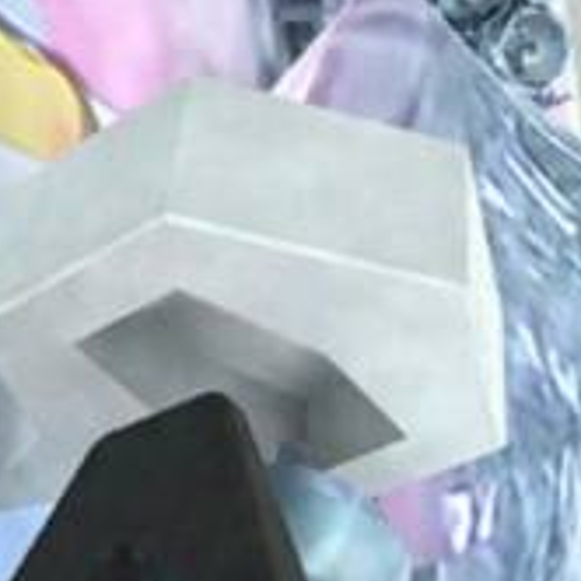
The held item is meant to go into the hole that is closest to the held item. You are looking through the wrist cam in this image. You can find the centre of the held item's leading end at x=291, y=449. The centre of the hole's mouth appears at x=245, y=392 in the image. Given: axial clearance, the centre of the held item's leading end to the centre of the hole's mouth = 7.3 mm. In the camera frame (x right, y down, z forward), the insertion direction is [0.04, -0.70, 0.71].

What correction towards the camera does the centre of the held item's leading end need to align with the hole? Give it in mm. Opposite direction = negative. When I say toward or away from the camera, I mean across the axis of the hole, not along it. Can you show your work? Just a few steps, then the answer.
Leading end at x=291, y=449, hole at x=245, y=392
Gap along the axis ≈ 7.3 mm
Pushed straight in, it lands at x=297, y=385
Its miss has a component of 12.3 px nearer to the camera
Scale that way ≈ 5.18 px/mm
Offset = 12.3 / 5.18 = 2.4 mm
=> -2.4
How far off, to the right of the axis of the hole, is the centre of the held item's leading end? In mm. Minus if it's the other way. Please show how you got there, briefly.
Leading end at x=291, y=449, hole at x=245, y=392
Gap along the axis ≈ 7.3 mm
Pushed straight in, it lands at x=297, y=385
Its miss has a component of 50.7 px to the right
Scale that way ≈ 9.71 px/mm
Offset = 50.7 / 9.71 = 5.2 mm
=> +5.2
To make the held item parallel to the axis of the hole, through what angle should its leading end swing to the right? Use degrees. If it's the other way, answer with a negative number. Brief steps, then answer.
Leading end at x=291, y=449
10 mm back along its center line: x=279, y=544
If it were straight, that would be at x=283, y=546
The difference has a component of 4.0 px to the left
At about 10.71 px/mm, that's 4.0 / 10.71 = 0.4 mm
Its back end leans asin(0.4 / 10) = 2° that way, so its leading end points to the right
=> -2
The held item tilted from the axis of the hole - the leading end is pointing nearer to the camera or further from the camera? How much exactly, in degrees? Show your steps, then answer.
Leading end at x=291, y=449
10 mm back along its center line: x=279, y=544
If it were straight, that would be at x=283, y=546
The difference has a component of 1.5 px nearer to the camera
At about 4.87 px/mm, that's 1.5 / 4.87 = 0.3 mm
Its back end leans asin(0.3 / 10) = 2° that way, so its leading end points further from the camera
=> 2° further
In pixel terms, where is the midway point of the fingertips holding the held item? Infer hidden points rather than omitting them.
x=279, y=508
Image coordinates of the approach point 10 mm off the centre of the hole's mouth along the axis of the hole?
x=235, y=482
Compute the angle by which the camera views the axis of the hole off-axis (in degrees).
59
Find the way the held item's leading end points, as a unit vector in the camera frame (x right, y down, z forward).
[0.08, -0.67, 0.74]
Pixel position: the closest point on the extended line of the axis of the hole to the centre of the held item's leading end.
x=238, y=456
